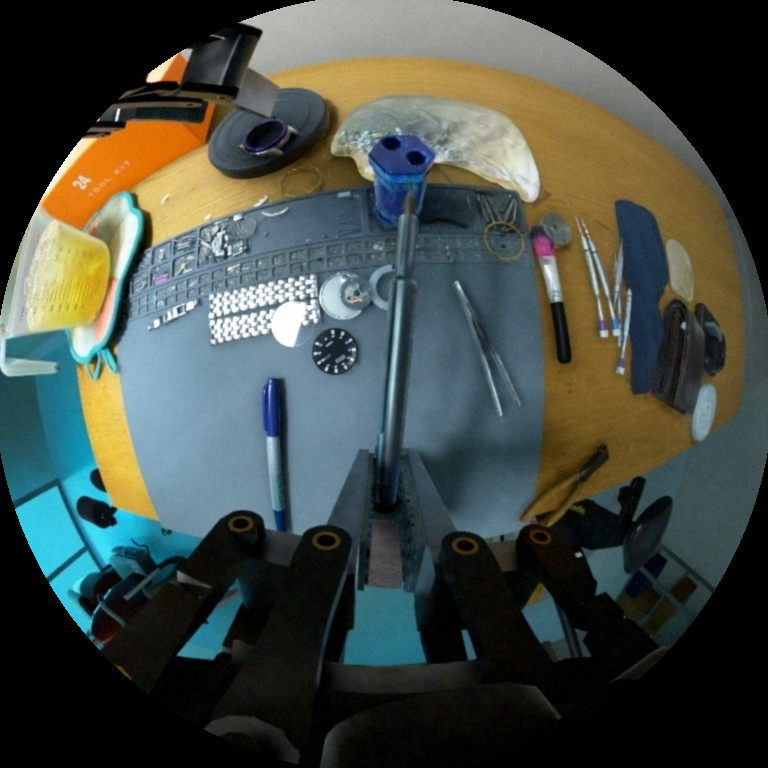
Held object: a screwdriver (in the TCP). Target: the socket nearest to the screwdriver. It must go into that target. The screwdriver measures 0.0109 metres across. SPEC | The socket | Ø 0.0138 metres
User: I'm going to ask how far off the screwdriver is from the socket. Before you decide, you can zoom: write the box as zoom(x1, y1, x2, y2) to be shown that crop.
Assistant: zoom(330, 430, 440, 540)
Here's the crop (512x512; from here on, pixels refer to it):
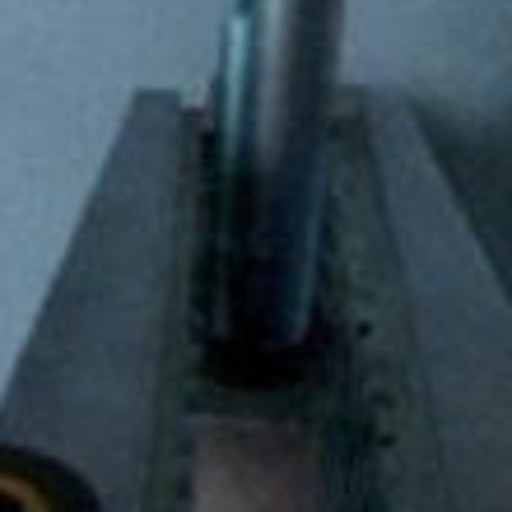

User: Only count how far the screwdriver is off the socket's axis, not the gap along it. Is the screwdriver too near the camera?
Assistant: No
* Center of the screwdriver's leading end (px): (252, 321)
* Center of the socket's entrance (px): (250, 349)
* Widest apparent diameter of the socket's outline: 140 px
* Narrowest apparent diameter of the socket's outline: 76 px
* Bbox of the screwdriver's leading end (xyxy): [197, 291, 307, 352]
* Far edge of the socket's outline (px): (254, 313)
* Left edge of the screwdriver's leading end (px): (197, 315)
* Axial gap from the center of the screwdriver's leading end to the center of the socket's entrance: 2.4 mm
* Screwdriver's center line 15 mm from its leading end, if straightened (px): (264, 190)
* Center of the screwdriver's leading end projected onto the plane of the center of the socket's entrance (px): (250, 340)
